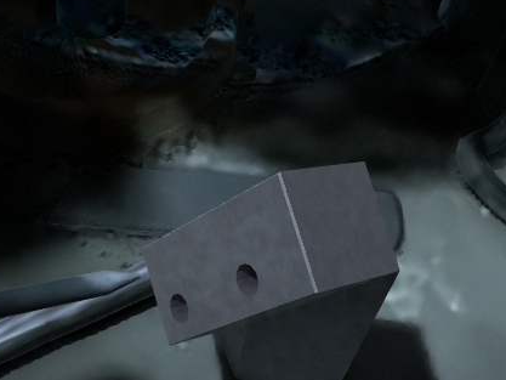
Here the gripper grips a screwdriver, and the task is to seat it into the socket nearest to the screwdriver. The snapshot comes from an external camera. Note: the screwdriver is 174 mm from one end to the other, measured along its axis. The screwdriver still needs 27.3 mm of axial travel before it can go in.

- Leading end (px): (138, 275)
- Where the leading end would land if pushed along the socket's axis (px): (237, 255)

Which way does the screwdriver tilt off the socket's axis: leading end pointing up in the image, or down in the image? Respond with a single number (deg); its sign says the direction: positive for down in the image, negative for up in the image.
0
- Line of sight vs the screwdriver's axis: 58 deg
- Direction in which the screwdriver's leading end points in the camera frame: [0.72, -0.14, 0.68]
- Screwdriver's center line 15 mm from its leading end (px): (75, 289)
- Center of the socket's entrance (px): (247, 280)

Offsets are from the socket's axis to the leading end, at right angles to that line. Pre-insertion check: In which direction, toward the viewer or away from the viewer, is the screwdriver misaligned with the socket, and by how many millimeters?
Away from the viewer, 1.7 mm

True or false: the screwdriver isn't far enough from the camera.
False
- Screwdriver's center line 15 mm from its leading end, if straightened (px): (75, 289)
